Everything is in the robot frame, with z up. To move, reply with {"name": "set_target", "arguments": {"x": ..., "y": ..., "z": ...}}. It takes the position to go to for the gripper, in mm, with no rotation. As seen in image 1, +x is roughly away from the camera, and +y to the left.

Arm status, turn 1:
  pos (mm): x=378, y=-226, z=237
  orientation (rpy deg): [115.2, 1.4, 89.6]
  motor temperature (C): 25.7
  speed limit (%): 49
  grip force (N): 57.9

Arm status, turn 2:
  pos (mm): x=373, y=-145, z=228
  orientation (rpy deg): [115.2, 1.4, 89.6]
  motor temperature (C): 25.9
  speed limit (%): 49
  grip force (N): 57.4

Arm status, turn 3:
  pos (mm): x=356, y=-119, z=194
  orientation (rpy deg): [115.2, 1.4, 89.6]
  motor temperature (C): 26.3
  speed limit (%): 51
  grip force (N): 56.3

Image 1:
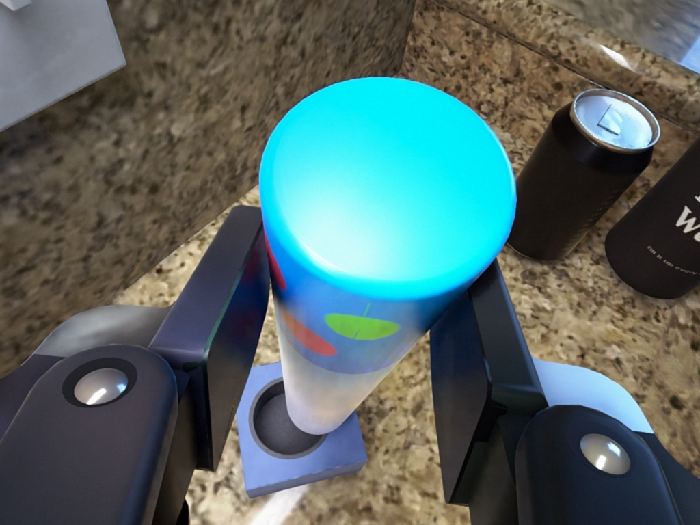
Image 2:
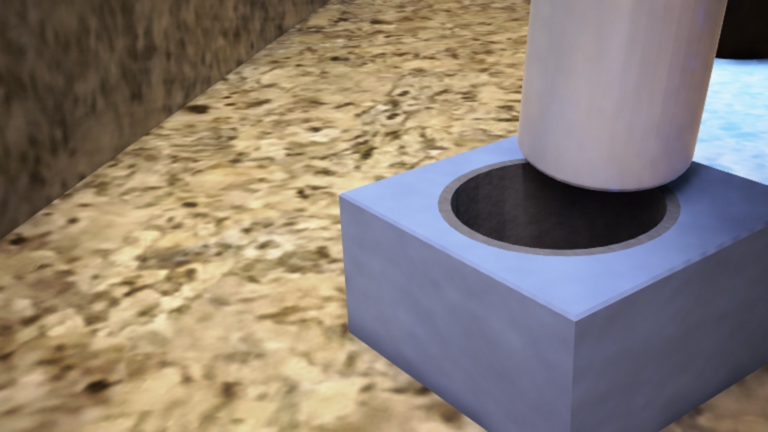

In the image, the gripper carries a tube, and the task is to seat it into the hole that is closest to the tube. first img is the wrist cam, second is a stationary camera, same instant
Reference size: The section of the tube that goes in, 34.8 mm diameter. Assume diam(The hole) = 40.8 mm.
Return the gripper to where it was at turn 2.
{"name": "set_target", "arguments": {"x": 373, "y": -145, "z": 228}}
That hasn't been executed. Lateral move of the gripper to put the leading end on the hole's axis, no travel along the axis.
{"name": "set_target", "arguments": {"x": 348, "y": -105, "z": 194}}
